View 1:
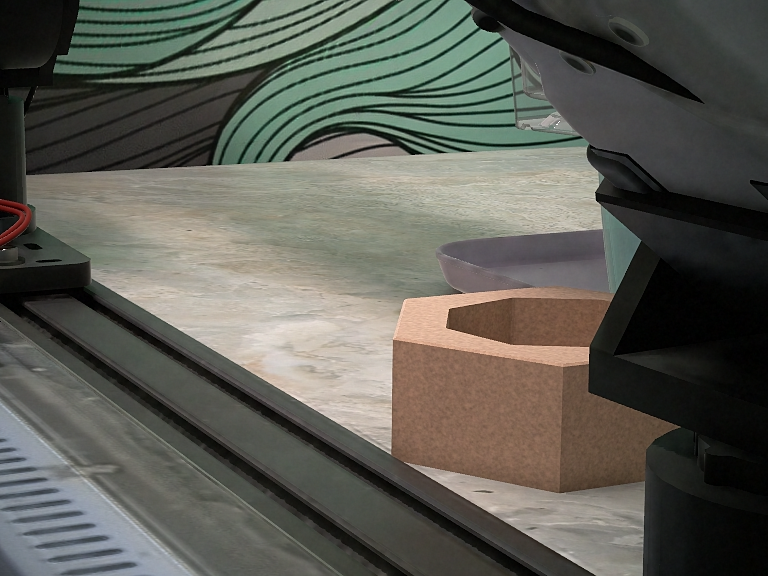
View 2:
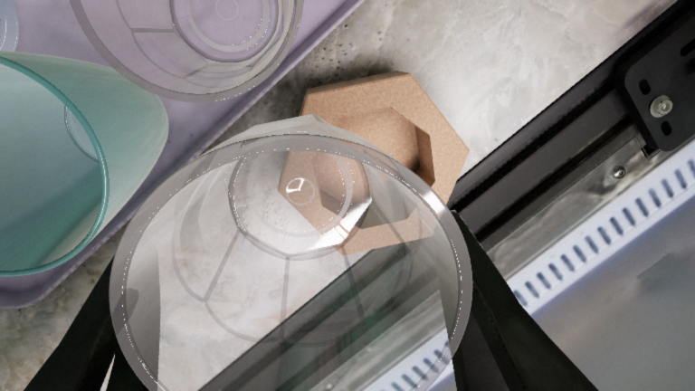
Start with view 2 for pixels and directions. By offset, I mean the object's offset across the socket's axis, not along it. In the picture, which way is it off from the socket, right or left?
left
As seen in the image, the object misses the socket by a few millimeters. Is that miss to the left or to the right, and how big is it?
To the left, 37.8 mm
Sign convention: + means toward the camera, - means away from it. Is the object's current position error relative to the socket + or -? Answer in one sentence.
The error is +.
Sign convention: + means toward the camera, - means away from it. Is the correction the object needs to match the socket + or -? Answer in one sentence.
The correction is -.
